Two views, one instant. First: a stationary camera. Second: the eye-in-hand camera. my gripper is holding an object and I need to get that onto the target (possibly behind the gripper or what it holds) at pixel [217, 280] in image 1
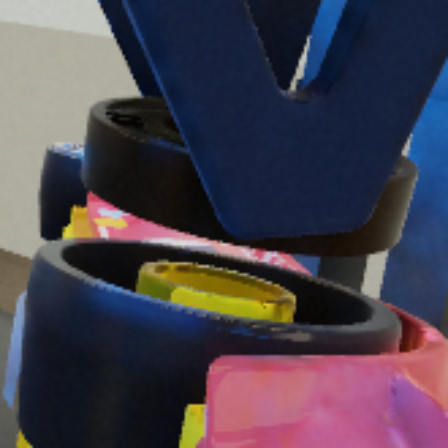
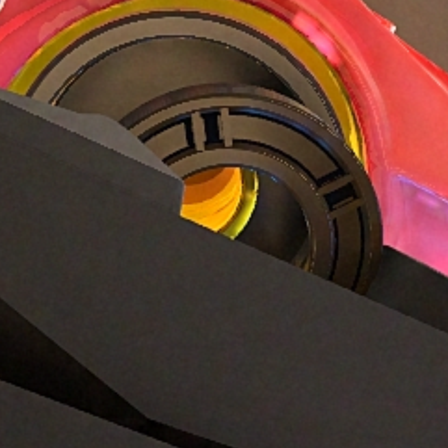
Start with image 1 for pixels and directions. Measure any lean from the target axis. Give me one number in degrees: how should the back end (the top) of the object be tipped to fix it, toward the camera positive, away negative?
-7.2°
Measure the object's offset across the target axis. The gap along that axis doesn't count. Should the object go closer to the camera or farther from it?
Farther
